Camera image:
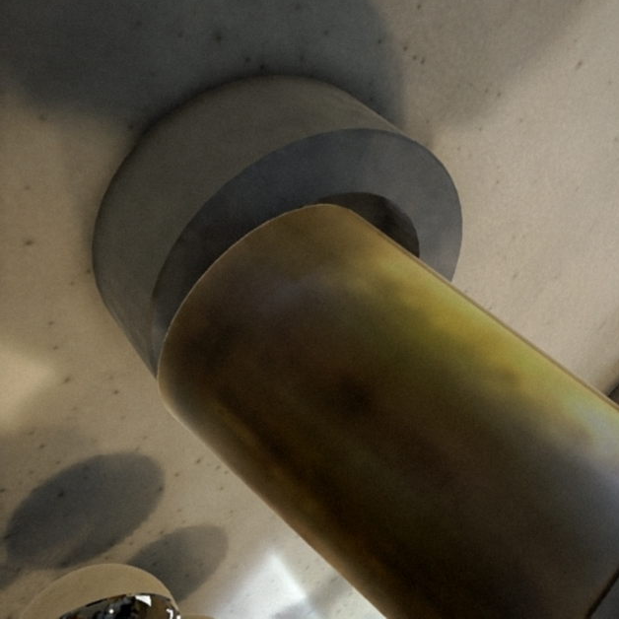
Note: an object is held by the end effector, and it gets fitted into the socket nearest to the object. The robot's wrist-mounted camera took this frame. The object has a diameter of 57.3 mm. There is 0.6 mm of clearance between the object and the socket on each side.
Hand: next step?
Tilt the object's tail end 6° to the left and 13° toward the viewer, pivoting on its leading end. Shift the object 12.8 mm to the right and 23.8 mm away from the viewer. Then slide it straight in.
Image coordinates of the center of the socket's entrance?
(328, 293)
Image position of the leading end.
(272, 314)
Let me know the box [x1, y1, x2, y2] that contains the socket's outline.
[218, 192, 418, 384]
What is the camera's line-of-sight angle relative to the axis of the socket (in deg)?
48°
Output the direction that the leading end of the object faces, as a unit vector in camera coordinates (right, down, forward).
[-0.77, -0.56, 0.30]
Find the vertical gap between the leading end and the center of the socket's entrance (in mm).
15.2 mm
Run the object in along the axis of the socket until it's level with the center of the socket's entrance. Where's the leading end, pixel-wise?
(239, 278)
